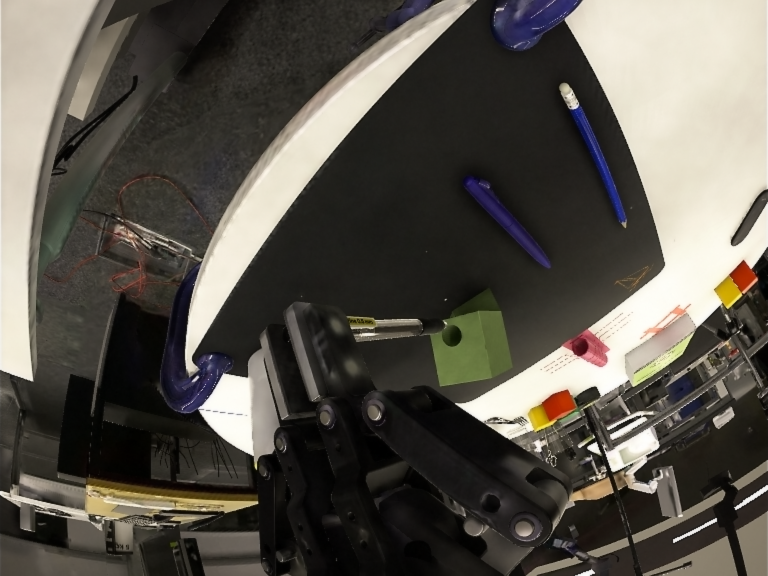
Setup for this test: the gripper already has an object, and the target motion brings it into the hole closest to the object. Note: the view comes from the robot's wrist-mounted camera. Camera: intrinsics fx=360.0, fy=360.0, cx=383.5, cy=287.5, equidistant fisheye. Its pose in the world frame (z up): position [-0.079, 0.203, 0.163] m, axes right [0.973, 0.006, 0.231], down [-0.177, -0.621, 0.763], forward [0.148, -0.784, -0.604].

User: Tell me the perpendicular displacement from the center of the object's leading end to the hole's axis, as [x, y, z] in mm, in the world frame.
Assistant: [-2.6, -5.2, 5.8]

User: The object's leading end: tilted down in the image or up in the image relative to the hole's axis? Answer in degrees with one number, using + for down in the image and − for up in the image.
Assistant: 0

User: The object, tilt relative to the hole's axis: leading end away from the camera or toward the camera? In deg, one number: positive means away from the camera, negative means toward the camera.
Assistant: 1

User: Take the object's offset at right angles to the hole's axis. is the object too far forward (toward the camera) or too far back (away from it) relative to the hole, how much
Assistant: too far forward, 2.2 mm

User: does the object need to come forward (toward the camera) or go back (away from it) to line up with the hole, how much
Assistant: back, 2.2 mm

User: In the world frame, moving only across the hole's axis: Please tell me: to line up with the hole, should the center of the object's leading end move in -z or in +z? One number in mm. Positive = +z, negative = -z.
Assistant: 5.8
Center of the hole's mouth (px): [451, 335]
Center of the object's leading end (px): [445, 325]
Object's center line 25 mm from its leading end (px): [427, 326]
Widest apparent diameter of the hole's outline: 22 px
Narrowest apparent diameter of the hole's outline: 20 px
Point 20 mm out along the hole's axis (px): [439, 337]
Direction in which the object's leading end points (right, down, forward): [0.58, 0.06, 0.82]
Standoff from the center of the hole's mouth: 13.6 mm
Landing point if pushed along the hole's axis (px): [453, 324]
